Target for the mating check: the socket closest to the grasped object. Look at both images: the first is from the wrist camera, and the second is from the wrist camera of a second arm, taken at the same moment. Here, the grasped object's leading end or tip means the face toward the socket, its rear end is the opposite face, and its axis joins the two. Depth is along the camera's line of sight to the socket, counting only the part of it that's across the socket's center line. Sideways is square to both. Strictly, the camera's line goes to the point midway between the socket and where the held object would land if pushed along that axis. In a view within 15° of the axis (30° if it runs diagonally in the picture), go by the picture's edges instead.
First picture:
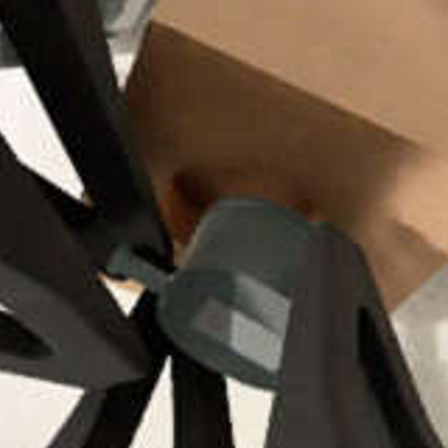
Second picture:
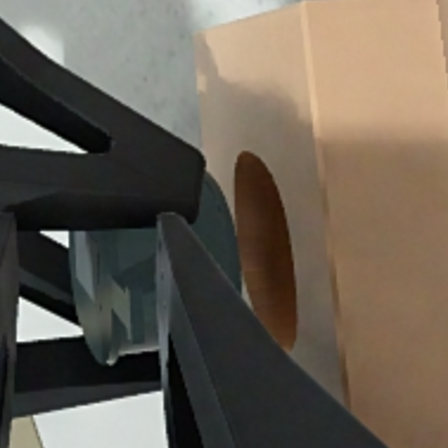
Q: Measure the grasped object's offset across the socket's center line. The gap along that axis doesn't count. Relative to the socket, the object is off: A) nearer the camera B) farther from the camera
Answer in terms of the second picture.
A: B
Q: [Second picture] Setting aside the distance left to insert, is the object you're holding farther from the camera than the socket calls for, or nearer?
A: Farther
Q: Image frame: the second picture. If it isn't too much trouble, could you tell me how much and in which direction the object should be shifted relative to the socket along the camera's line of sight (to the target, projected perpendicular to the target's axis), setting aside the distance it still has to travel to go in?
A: 8 mm toward the camera
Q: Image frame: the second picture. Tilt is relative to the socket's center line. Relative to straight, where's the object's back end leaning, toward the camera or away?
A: It's leaning toward the camera.
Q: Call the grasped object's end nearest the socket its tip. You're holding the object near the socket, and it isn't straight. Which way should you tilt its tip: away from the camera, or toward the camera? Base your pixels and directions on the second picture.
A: toward
